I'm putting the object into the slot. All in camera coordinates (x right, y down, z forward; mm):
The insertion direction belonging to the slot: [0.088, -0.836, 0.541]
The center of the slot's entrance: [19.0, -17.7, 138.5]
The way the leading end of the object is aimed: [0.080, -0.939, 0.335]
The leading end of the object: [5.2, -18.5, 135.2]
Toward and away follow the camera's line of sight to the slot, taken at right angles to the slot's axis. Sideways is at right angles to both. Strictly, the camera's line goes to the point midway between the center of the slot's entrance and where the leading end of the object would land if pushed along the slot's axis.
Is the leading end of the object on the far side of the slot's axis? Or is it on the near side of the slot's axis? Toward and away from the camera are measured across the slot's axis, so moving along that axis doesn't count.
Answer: near side
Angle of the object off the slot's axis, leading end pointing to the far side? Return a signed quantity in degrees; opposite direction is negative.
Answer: -13
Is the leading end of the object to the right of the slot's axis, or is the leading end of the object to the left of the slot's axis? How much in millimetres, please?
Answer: 13.5 mm left
